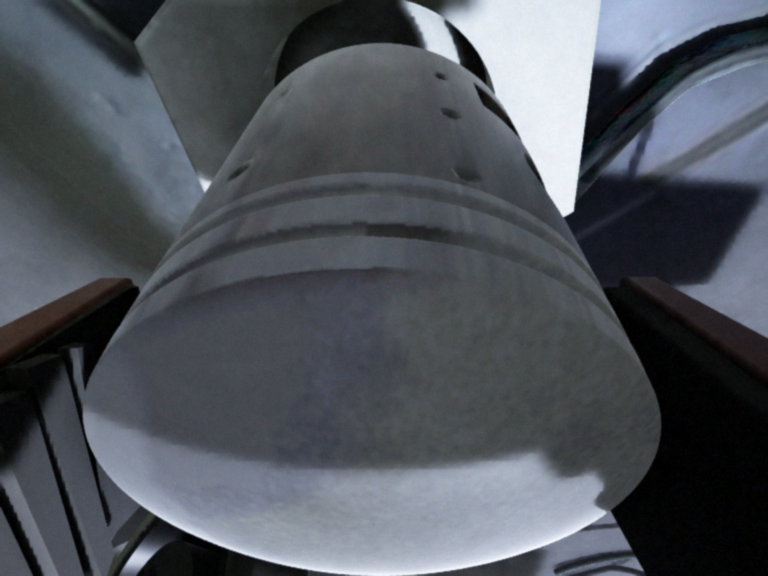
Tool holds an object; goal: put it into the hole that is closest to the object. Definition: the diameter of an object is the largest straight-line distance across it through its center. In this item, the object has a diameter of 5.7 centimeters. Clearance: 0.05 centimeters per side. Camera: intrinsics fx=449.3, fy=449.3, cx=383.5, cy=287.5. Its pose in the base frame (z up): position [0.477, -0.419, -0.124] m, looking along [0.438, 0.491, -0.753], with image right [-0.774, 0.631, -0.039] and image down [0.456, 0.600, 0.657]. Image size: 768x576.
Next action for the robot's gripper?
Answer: Shift the object 2.6 mm left and 2.2 mm to the near side. Then slide it straight in.
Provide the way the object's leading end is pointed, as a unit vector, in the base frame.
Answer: [0.02, -0.01, -1.00]
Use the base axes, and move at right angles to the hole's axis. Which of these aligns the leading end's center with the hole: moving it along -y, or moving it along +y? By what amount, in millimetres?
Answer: -y, 3.4 mm
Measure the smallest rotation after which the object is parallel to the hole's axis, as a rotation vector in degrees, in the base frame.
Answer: [1, 1, 0]
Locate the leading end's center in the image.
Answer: [382, 195]
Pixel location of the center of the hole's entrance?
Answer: [376, 136]
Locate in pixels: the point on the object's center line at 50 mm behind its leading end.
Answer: [374, 398]
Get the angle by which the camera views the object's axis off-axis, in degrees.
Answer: 29°
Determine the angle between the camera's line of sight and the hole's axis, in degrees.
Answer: 23°
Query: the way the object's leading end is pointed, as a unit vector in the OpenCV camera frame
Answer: [0.02, -0.65, 0.76]
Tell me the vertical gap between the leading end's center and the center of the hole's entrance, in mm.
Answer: 24.2 mm
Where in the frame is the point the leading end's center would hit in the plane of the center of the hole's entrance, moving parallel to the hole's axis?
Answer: [386, 146]
